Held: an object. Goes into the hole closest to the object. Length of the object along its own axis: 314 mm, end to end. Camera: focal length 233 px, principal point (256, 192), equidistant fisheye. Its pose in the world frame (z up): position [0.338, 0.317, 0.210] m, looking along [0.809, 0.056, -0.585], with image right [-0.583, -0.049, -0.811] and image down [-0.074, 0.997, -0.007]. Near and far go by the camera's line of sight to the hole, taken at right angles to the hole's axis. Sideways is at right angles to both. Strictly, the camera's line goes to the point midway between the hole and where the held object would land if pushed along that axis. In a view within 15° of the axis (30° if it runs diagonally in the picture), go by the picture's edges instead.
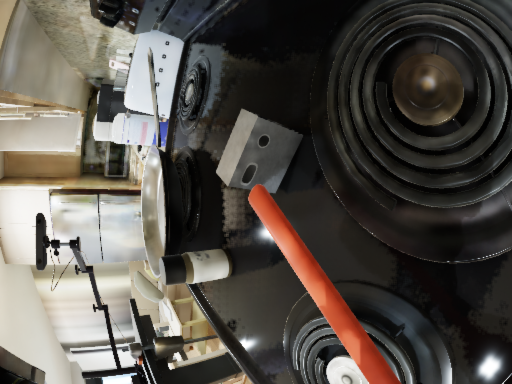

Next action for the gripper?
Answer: Tilt the object's tail end 8° up in the image, pivoting on its leading end. Shift the object 6.5 mm up in the image and 6.2 mm away from the camera. Then slide it straight in.
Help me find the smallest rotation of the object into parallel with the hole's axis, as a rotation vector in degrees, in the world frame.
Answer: [-1, -3, 7]
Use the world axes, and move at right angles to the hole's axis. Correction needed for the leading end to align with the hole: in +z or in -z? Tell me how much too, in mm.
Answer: -z, 8.8 mm
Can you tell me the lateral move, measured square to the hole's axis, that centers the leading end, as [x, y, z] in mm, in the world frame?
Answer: [-0.9, -1.8, -8.8]
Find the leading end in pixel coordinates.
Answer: (253, 190)
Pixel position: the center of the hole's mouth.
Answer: (249, 174)
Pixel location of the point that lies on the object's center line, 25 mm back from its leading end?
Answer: (268, 212)
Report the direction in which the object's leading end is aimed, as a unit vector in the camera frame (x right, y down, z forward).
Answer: [-0.42, -0.61, 0.67]
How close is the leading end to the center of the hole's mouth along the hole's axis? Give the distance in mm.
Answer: 23.7 mm
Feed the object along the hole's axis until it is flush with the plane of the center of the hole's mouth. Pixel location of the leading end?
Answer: (239, 175)
